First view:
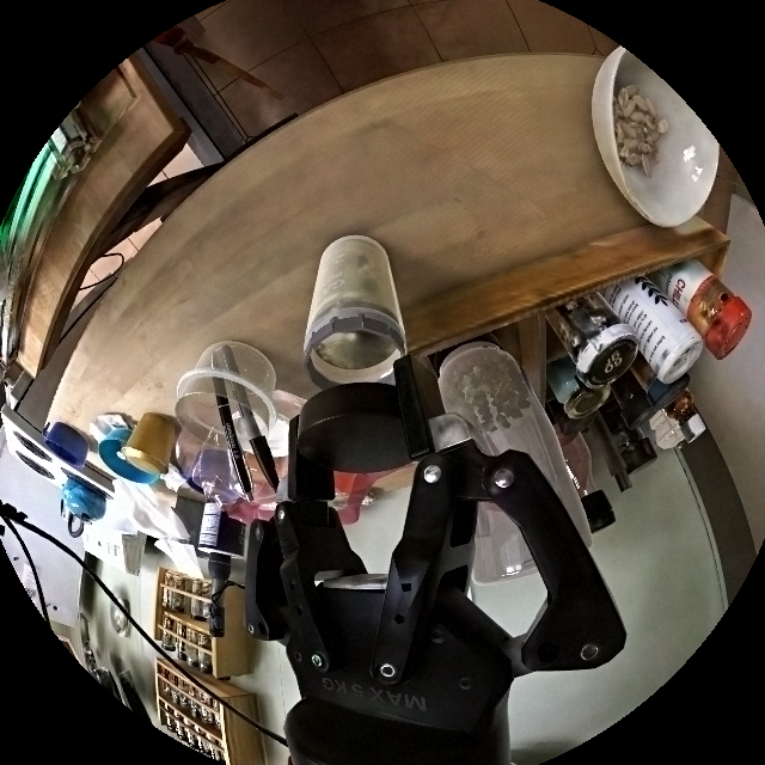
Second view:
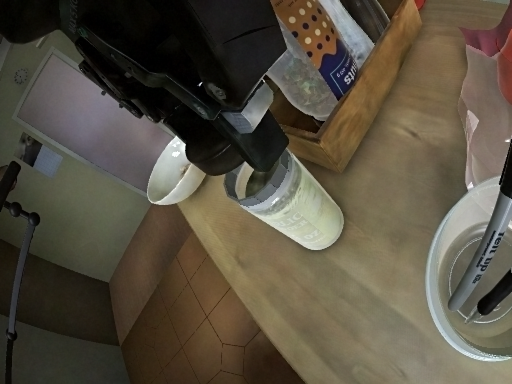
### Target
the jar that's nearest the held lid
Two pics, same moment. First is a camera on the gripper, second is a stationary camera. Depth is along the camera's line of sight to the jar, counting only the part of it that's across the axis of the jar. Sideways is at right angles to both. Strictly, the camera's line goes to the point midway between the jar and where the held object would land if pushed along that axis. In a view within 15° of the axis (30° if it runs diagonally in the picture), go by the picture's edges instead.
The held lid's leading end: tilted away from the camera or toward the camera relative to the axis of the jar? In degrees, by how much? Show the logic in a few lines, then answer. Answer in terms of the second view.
If it were straight, the held lid would be seen about 62° from end-on
It's seen about 60° from end-on
Its back end leans 62 - 60 = 2° toward the camera, so its leading end points away from the camera
=> Away, 2°
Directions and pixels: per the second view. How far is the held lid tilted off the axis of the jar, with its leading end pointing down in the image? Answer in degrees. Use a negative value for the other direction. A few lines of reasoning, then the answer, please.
Leading end at (232, 135)
10 mm back along its center line: (220, 124)
If it were straight, that would be at (219, 125)
The difference has a component of 0.8 px up in the image
At about 1.88 px/mm, that's 0.8 / 1.88 = 0.4 mm
Its back end leans asin(0.4 / 10) = 2° that way, so its leading end points down in the image
=> 2
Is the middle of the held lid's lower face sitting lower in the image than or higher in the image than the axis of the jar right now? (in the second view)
Higher
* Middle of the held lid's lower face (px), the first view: (363, 421)
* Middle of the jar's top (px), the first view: (355, 369)
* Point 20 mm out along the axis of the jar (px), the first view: (356, 404)
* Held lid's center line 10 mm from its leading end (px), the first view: (364, 442)
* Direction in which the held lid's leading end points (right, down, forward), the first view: [-0.06, -0.78, 0.63]
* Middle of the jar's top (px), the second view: (250, 166)
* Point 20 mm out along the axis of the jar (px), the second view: (227, 149)
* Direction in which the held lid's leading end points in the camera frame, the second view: [0.58, 0.45, 0.68]
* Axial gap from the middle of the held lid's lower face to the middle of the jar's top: 23.0 mm
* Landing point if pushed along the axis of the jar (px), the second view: (258, 157)
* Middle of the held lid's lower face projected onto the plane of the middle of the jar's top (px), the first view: (361, 379)
